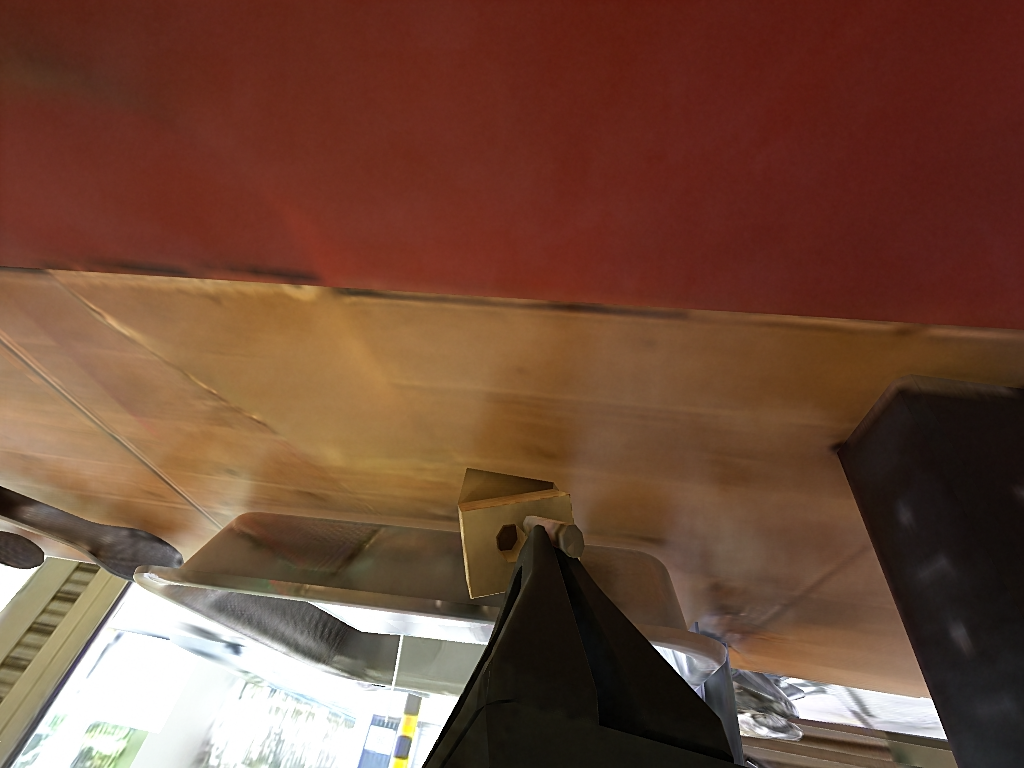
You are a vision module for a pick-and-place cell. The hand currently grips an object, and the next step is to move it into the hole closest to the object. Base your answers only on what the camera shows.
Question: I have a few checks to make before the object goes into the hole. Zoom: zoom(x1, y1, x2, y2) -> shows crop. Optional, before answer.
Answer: zoom(480, 470, 600, 590)
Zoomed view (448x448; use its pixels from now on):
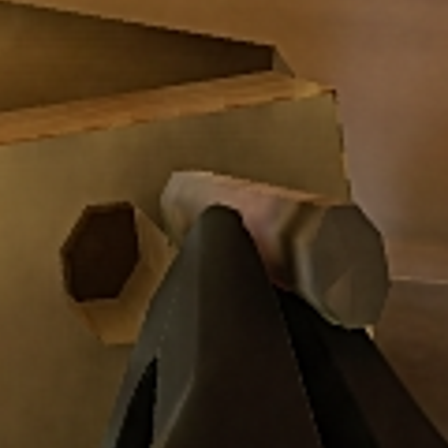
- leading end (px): (188, 213)
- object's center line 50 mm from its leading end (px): (352, 265)
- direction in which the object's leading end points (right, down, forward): [-0.22, 0.22, 0.95]
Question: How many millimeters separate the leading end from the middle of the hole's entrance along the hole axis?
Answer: Hard to tell when looking along the axis: probably 0 to 19 mm. A look from the side would help.
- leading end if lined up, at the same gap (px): (126, 281)
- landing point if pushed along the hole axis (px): (179, 206)
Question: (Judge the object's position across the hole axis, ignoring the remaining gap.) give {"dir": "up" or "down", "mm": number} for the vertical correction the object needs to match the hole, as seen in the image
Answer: {"dir": "down", "mm": 6.7}
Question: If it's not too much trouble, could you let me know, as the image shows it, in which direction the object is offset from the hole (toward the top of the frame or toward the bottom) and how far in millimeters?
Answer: Toward the top of the frame, 6.7 mm
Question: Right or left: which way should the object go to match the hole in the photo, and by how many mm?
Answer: Left, 6.7 mm
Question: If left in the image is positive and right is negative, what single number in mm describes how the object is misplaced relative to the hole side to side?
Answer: -6.7 mm
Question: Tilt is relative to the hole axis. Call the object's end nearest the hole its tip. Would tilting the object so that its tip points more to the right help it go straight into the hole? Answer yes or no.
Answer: yes
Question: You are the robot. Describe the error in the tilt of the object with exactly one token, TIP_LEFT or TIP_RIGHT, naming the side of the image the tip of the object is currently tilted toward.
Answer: TIP_LEFT
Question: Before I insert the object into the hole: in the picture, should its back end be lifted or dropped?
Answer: Dropped
